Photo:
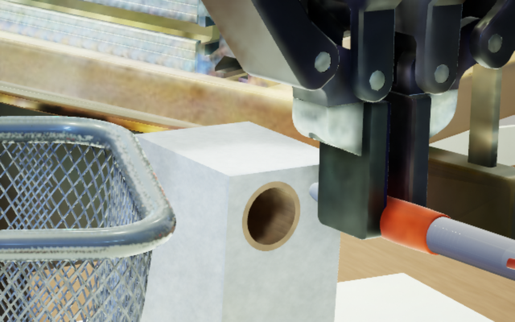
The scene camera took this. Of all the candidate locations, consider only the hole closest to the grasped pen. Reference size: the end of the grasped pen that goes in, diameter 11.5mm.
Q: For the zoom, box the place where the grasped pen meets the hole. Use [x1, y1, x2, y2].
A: [200, 70, 380, 250]
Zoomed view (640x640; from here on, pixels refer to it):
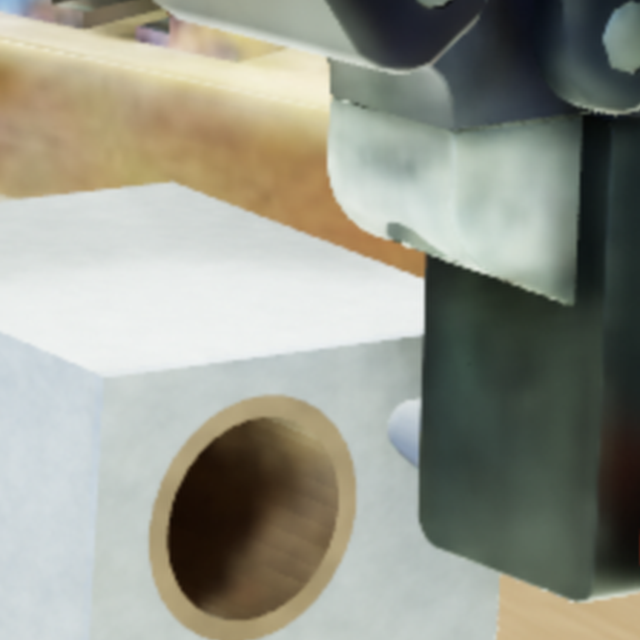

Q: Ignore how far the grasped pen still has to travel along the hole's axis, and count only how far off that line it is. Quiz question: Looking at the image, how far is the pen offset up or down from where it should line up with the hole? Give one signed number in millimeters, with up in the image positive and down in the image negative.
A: +11.7 mm

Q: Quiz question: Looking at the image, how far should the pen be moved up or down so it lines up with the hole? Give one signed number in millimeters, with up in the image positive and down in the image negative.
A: -11.7 mm

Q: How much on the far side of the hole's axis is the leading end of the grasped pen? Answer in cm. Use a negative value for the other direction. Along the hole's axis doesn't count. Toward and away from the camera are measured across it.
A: 0.64

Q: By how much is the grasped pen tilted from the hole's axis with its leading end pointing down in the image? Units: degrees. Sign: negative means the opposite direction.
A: 2

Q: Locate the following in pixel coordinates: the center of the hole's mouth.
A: (253, 519)

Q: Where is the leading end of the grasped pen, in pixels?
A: (405, 425)

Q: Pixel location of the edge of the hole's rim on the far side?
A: (328, 550)

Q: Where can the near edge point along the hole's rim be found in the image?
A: (177, 487)

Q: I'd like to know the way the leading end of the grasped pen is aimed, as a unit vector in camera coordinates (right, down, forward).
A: [-0.58, -0.20, 0.79]

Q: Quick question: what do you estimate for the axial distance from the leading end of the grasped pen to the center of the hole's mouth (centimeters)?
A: 0.50 cm

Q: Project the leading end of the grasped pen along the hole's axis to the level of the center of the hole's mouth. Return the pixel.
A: (367, 409)
